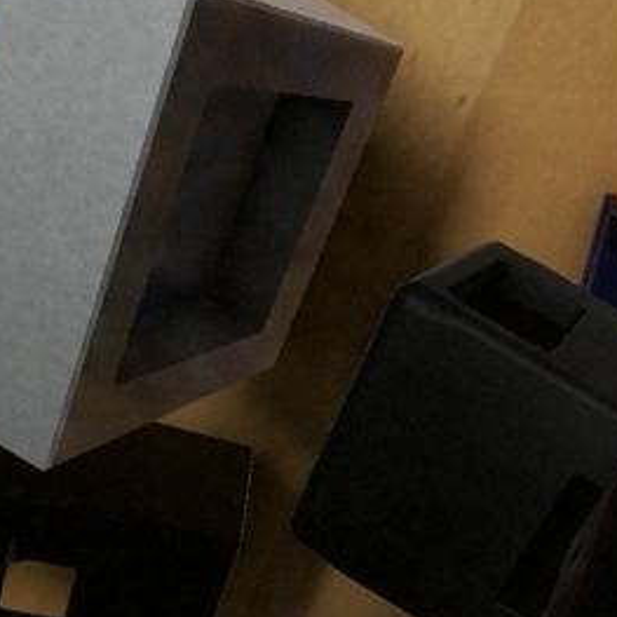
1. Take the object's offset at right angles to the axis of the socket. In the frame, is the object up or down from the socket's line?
It's down from the line in the frame.

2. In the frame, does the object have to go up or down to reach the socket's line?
It has to go up in the frame.
